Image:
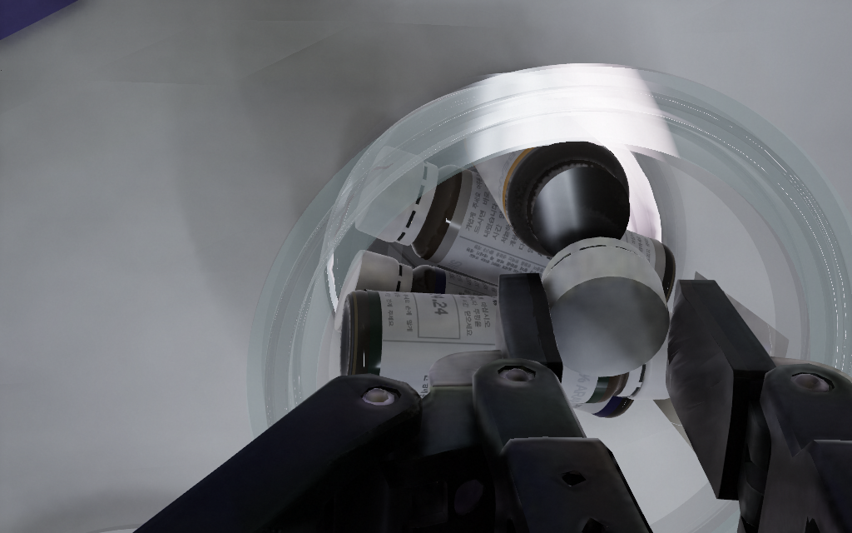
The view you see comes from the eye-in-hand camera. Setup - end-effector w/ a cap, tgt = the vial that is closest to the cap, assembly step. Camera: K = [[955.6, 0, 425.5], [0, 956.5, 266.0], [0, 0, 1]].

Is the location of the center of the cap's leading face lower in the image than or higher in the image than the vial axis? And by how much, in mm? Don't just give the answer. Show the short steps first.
Leading end at (596, 285), vial at (581, 215)
Gap along the axis ≈ 5.1 mm
Pushed straight on, it lands at (589, 275)
Its miss has a component of 60.7 px toward the bottom of the picture
Scale that way ≈ 5.13 px/mm
Offset = 60.7 / 5.13 = 11.8 mm
Final answer: 11.8 mm lower
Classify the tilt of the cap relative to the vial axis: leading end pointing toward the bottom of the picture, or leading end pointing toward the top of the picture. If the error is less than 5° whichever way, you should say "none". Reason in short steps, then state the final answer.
Leading end at (596, 285)
10 mm back along its center line: (604, 317)
If it were straight, that would be at (612, 307)
The difference has a component of 10.0 px toward the bottom of the picture
At about 5.34 px/mm, that's 10.0 / 5.34 = 1.9 mm
Its tail end leans asin(1.9 / 10) = 11° that way, so its leading end points toward the top of the picture
Final answer: up
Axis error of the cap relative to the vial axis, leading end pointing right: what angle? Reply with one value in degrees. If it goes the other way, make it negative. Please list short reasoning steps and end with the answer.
Leading end at (596, 285)
10 mm back along its center line: (604, 317)
If it were straight, that would be at (612, 307)
The difference has a component of 7.0 px left
At about 5.67 px/mm, that's 7.0 / 5.67 = 1.2 mm
Its tail end leans asin(1.2 / 10) = 7° that way, so its leading end points right
Final answer: 7
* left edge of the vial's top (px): (531, 217)
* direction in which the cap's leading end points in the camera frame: [0.02, -0.52, 0.85]
